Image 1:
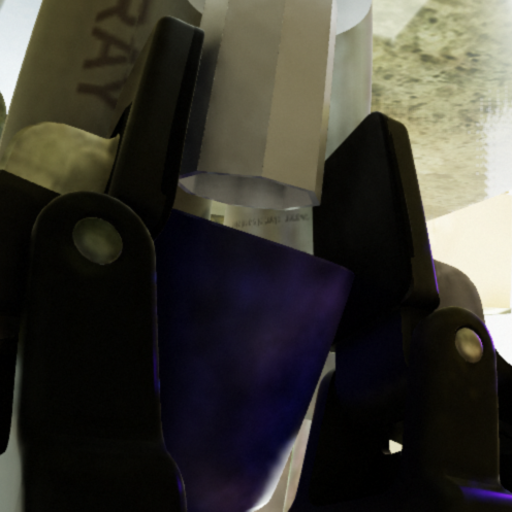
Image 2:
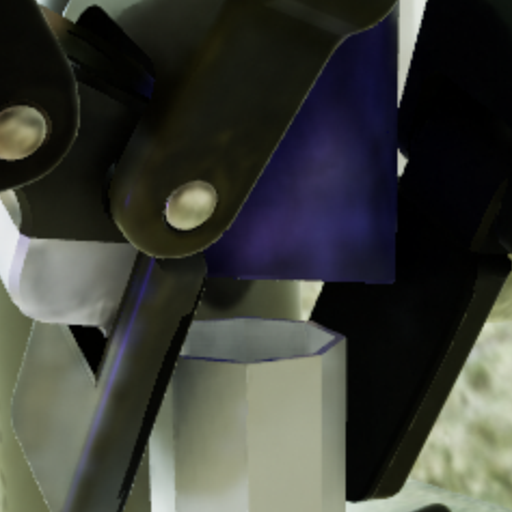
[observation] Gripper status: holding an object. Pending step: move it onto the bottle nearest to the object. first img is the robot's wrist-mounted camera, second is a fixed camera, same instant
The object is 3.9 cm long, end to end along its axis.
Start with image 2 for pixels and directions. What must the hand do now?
Swing the object's rear end 3 degrees left and 11 degrees closer to the camera, pivoting on its leading end. Move the object 0.5 mm farther from the camera. Then push it straight on.

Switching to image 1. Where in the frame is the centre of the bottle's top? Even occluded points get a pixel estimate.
[245, 193]

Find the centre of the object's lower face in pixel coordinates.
[241, 239]

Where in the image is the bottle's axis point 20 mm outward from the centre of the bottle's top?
[226, 320]

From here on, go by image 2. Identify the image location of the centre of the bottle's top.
[245, 338]

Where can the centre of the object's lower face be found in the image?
[244, 279]

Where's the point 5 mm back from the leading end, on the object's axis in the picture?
[245, 236]

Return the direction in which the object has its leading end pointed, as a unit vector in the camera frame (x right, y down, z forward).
[-0.03, 1.00, 0.01]

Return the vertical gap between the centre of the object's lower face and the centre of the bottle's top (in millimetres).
7.3 mm

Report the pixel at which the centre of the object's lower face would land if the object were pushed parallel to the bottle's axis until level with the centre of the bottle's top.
[245, 339]

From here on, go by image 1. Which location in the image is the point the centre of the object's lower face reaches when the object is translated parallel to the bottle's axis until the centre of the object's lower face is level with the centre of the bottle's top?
[248, 193]

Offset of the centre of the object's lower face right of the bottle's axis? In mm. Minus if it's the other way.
0.5

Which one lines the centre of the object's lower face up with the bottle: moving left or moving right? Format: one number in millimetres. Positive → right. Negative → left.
-0.5
